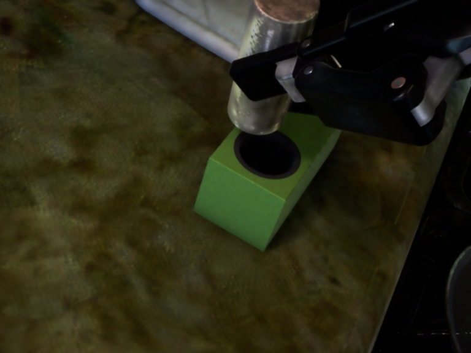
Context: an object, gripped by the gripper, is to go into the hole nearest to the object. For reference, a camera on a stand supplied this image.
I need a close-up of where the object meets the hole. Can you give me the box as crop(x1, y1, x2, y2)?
crop(140, 0, 390, 250)
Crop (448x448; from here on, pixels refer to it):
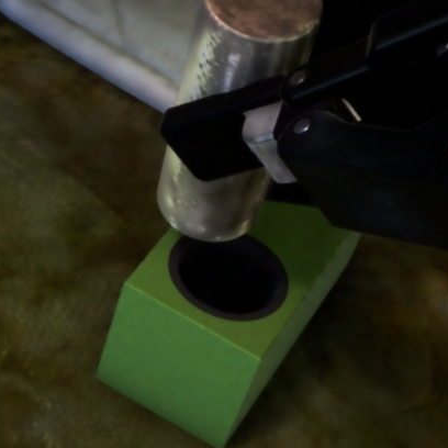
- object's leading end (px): (208, 201)
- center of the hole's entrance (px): (228, 273)
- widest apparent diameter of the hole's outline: 105 px
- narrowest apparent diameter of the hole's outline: 74 px
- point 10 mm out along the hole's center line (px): (237, 250)
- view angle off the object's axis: 40 deg
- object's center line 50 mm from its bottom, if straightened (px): (255, 66)
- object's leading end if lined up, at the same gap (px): (249, 219)
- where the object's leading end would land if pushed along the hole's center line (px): (189, 255)
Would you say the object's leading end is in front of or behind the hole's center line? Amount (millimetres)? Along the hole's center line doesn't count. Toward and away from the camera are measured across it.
behind, 1.3 mm
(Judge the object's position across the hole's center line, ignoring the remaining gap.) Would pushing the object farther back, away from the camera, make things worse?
Yes
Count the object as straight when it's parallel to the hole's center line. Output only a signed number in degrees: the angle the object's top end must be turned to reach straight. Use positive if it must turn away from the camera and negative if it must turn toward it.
8
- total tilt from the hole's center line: 8 deg
